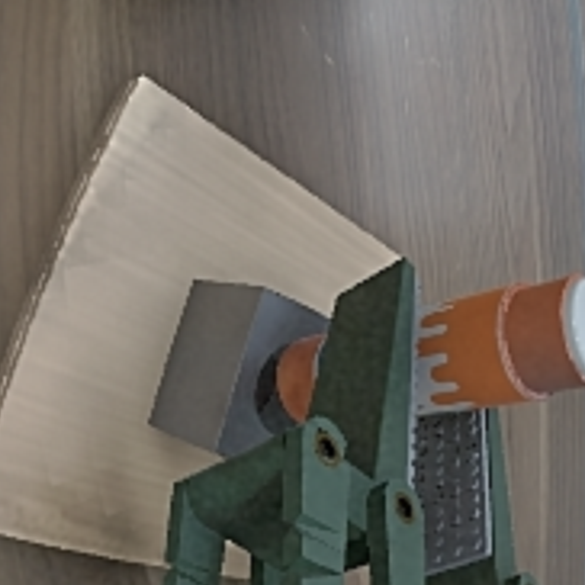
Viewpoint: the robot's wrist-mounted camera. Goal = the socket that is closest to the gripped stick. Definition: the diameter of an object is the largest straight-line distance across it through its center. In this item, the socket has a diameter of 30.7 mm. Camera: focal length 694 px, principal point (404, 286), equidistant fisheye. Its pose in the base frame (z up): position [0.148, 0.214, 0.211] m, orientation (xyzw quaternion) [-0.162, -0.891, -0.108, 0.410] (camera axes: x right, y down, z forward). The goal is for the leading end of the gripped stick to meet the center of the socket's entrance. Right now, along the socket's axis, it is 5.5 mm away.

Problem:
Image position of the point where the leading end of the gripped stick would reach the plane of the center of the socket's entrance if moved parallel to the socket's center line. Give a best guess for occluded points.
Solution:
(299, 379)
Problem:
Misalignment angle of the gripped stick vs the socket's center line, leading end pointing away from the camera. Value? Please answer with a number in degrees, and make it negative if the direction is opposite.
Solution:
5
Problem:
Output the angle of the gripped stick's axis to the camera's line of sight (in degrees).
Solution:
41°
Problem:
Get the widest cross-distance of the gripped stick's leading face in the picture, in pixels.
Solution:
90 px
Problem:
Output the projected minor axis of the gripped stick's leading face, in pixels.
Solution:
67 px
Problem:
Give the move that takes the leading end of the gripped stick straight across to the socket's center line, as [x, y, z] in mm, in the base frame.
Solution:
[3.3, 2.3, 0.0]
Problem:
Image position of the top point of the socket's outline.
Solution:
(306, 342)
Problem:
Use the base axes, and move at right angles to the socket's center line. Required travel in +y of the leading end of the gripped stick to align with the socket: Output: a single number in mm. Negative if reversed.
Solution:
2.3
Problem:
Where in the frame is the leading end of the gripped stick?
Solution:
(312, 382)
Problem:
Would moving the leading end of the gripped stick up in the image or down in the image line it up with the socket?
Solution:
down
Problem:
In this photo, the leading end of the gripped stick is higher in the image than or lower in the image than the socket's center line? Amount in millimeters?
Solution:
higher, 3.8 mm
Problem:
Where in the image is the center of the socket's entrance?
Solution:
(294, 391)
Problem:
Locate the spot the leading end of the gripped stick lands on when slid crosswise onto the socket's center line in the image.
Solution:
(306, 394)
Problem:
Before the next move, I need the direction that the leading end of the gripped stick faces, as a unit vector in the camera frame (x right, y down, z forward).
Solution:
[-0.74, 0.21, 0.64]
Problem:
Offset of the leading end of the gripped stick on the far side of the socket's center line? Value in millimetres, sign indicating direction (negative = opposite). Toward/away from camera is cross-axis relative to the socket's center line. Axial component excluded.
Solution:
1.2
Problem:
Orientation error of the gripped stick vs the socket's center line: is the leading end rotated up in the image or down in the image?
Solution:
down
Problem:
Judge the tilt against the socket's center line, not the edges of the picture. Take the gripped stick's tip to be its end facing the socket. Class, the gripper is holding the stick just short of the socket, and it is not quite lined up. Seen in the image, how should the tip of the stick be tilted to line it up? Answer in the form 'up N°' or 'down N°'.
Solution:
up 15°
